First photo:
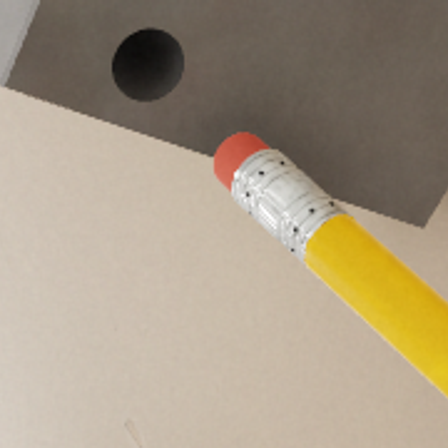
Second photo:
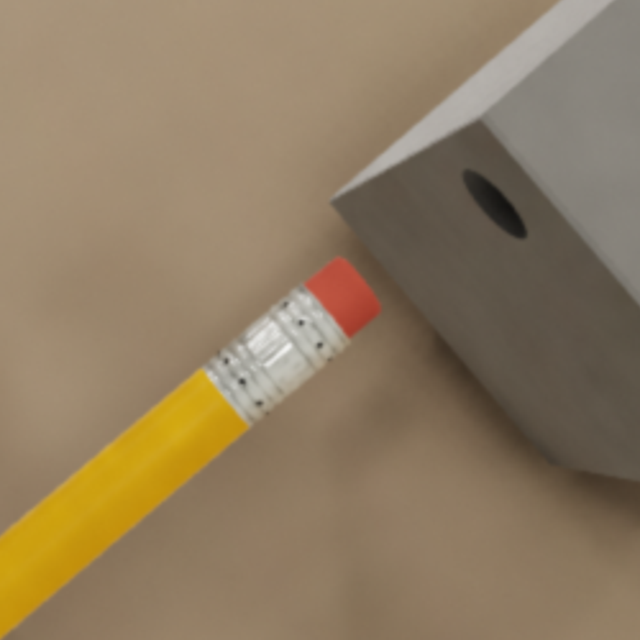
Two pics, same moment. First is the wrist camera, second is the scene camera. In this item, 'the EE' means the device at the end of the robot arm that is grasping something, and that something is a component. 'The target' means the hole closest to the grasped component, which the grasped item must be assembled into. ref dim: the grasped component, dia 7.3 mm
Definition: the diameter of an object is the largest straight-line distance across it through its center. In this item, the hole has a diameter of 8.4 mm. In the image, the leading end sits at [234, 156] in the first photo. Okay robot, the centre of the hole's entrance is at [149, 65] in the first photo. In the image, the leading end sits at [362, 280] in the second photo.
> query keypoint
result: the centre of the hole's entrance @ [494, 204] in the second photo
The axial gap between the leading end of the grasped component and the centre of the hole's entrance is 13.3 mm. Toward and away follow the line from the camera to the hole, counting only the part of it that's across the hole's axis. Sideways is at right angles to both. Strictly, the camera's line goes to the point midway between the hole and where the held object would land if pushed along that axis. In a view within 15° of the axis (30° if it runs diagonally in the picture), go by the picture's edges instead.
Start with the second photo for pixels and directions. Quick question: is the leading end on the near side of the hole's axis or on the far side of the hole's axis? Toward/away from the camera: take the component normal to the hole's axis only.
Far side

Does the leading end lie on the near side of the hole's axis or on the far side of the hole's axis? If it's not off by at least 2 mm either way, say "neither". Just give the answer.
Far side

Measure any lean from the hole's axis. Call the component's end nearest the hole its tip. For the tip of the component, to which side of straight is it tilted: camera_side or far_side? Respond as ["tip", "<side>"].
["tip", "camera_side"]

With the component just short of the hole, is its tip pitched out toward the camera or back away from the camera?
Out toward the camera
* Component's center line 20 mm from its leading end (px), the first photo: [350, 261]
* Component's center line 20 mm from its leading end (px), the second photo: [198, 419]
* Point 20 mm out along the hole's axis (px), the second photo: [334, 345]
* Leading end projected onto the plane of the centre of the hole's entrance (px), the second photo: [464, 191]
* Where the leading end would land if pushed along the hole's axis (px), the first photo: [175, 97]

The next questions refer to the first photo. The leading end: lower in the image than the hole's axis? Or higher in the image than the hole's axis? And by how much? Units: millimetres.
Lower, 0.5 mm
